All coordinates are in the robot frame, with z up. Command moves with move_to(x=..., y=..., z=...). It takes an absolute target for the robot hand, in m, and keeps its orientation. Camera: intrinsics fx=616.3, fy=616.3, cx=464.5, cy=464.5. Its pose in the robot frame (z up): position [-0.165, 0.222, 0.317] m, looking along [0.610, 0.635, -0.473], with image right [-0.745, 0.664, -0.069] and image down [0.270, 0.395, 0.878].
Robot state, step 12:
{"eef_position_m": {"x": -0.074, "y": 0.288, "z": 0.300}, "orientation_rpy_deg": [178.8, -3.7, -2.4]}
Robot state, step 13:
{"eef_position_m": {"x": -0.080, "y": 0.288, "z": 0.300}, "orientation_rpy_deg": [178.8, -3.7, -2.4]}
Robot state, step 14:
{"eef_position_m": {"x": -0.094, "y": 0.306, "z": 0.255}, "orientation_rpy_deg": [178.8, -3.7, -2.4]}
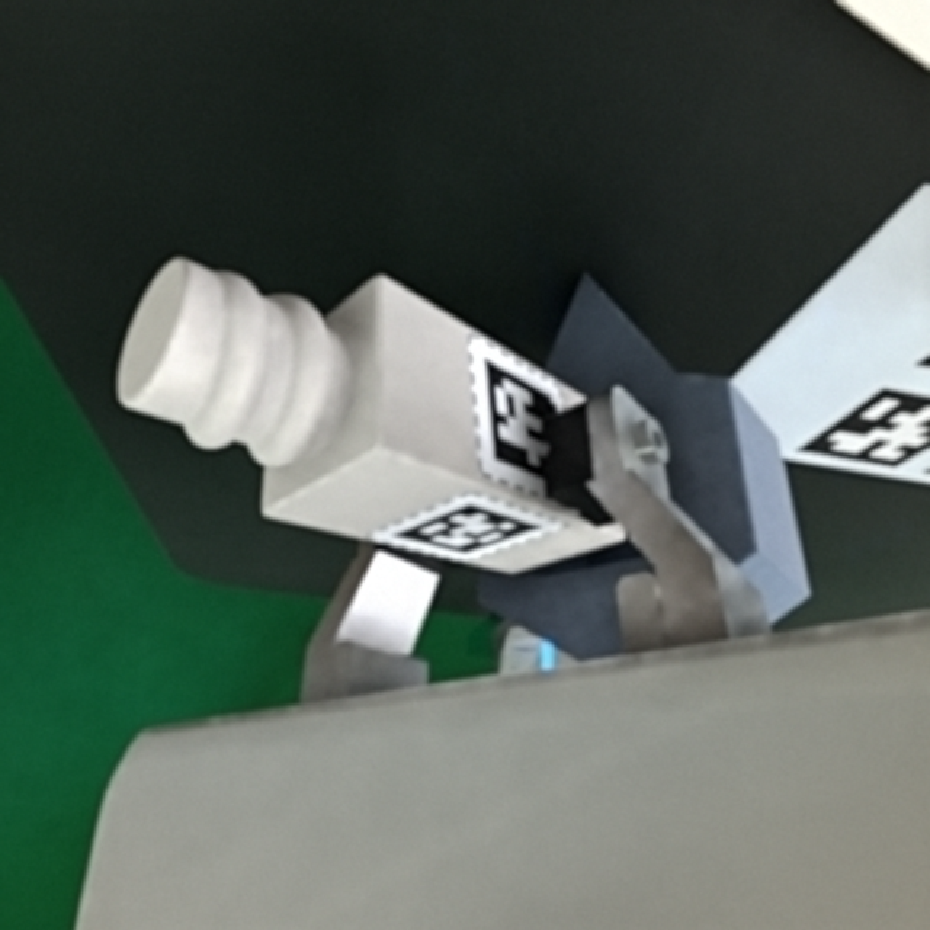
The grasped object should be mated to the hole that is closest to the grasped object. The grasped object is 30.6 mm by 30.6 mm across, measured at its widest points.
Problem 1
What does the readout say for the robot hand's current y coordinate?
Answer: 0.306
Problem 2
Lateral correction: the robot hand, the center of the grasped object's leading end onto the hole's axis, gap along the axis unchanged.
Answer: move_to(x=-0.096, y=0.306, z=0.252)
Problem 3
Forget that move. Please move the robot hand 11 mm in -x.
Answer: move_to(x=-0.105, y=0.306, z=0.255)
